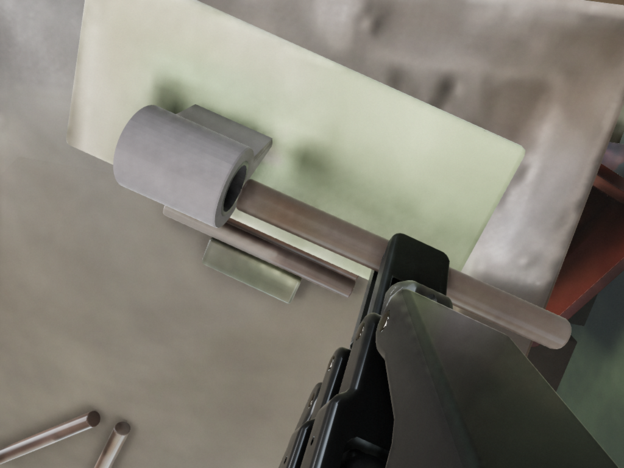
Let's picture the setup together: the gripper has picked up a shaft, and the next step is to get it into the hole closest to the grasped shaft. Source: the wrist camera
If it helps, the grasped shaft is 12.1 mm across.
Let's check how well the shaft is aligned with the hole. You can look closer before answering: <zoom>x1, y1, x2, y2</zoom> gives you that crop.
<zoom>220, 120, 370, 270</zoom>
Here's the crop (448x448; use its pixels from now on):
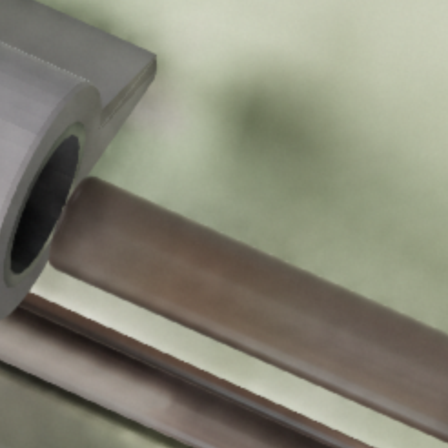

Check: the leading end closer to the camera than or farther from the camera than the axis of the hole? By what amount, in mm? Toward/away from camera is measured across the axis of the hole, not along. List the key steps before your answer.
Leading end at [67, 219], hole at [45, 205]
Gap along the axis ≈ 2.5 mm
Pushed straight in, it lands at [48, 210]
Its miss has a component of 4.3 px farther from the camera
Scale that way ≈ 1.98 px/mm
Offset = 4.3 / 1.98 = 2.2 mm
Final answer: farther, 2.2 mm
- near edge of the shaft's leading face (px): [58, 215]
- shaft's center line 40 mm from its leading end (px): [373, 355]
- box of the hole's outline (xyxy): [10, 135, 79, 274]
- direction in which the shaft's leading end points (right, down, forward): [-0.91, -0.41, -0.02]
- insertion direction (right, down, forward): [-0.91, -0.41, 0.01]
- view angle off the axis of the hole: 77°
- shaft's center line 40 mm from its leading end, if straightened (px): [374, 355]
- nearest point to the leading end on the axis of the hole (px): [65, 214]
